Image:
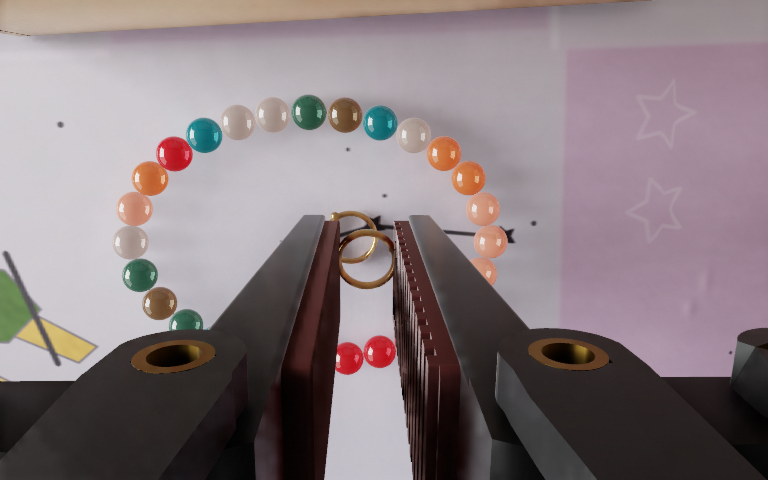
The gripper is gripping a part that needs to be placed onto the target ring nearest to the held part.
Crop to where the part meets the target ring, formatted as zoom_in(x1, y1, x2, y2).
zoom_in(300, 200, 440, 340)
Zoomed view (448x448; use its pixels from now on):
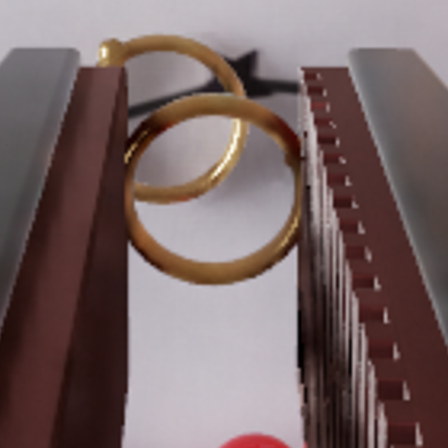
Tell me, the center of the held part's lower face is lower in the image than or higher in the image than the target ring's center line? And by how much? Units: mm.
0 mm
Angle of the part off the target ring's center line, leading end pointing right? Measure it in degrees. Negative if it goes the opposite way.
0
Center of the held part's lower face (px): (219, 181)
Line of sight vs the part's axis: 21°
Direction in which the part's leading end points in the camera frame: [-0.03, -0.33, 0.94]
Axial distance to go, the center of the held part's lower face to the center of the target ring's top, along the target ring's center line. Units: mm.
Hard to tell from nearly end-on: about 9 to 24 mm. A side view would help.
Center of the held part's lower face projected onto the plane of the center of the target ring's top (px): (218, 121)
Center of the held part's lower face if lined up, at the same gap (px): (150, 177)
